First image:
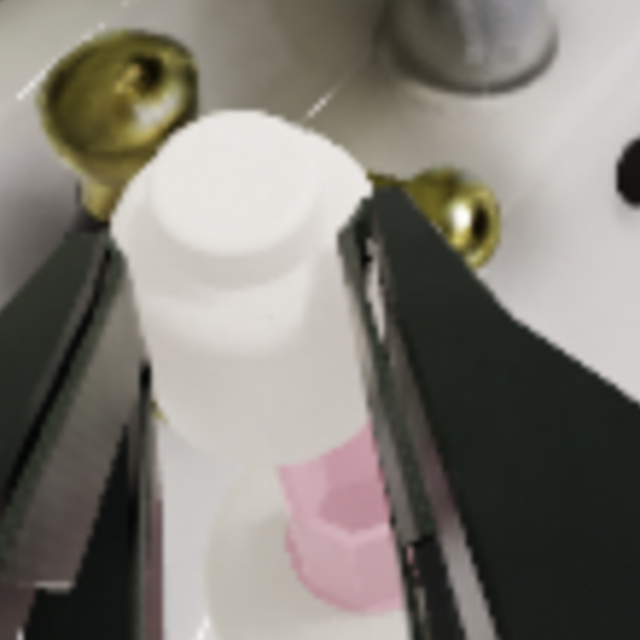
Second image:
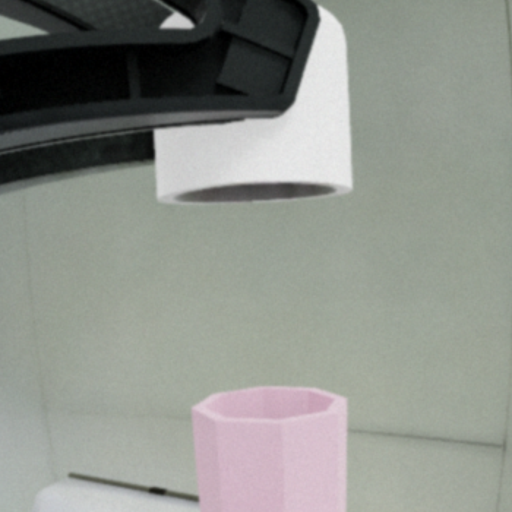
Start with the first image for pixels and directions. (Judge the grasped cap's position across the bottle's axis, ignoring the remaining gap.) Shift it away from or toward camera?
Toward
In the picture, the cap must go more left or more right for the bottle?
More right
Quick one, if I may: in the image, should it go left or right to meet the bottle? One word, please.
right
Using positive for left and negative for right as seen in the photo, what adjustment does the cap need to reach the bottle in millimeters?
-6.3 mm
